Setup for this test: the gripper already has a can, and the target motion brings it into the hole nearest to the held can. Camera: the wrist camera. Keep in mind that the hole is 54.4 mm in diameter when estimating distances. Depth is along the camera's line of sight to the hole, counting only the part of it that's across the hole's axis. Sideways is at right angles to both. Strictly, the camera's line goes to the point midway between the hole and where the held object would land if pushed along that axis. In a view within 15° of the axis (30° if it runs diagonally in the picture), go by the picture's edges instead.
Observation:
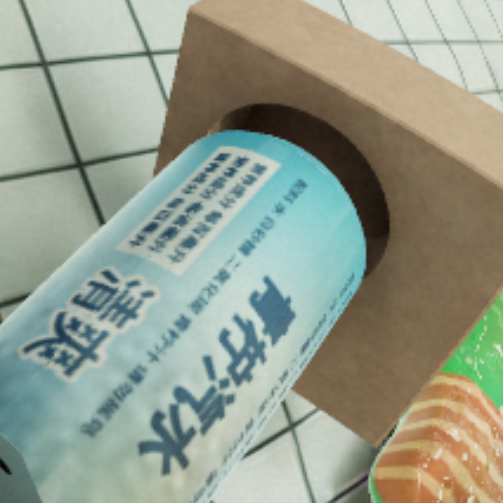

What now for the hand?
Tilt the can's tail end 2° to the near side, pivoting on its leading end. Shift the can 0.6 mm to the far side. Then guide it straight in.
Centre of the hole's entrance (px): (289, 202)
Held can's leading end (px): (274, 215)
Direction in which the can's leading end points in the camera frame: [0.59, -0.65, 0.49]
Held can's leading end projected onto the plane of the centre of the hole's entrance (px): (289, 200)
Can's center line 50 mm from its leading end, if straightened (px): (157, 340)
